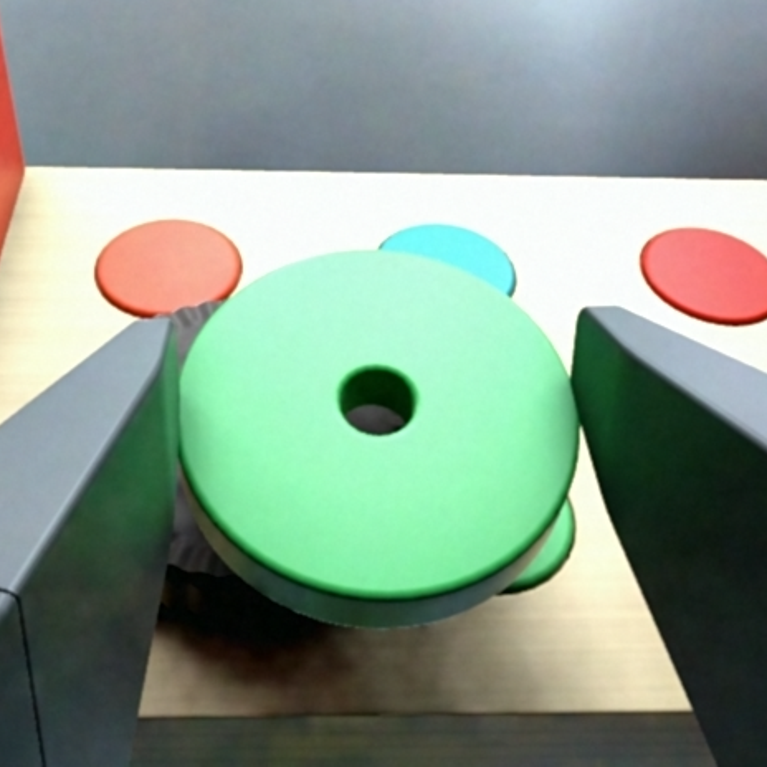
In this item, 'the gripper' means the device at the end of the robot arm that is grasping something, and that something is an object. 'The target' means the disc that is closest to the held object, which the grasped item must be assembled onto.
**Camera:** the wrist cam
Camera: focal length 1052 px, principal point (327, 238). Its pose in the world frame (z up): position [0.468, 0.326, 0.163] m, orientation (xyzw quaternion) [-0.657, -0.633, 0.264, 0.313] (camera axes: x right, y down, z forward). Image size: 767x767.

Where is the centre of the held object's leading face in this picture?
(372, 438)
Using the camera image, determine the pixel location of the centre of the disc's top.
(246, 419)
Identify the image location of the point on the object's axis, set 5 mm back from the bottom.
(375, 414)
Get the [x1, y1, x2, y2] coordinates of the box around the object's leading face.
[179, 287, 566, 630]
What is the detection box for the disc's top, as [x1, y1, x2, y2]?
[60, 292, 424, 584]
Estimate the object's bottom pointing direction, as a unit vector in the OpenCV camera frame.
[-0.03, 0.66, 0.75]
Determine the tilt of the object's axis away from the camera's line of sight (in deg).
31
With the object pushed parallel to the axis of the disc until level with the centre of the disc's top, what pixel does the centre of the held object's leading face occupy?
(367, 483)
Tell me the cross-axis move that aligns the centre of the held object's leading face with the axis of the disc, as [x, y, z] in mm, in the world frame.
[-9.7, -14.1, 0.0]
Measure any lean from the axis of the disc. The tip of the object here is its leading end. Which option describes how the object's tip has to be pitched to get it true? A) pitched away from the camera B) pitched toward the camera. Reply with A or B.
B
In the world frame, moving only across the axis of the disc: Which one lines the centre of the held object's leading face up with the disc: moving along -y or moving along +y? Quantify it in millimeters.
14.1 mm -y
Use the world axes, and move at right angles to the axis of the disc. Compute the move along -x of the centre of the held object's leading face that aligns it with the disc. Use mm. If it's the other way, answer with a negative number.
9.7
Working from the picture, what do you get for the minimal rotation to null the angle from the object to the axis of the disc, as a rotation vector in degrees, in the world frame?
[-2, -7, 0]
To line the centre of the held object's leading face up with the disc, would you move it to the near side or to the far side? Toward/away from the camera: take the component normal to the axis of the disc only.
far side
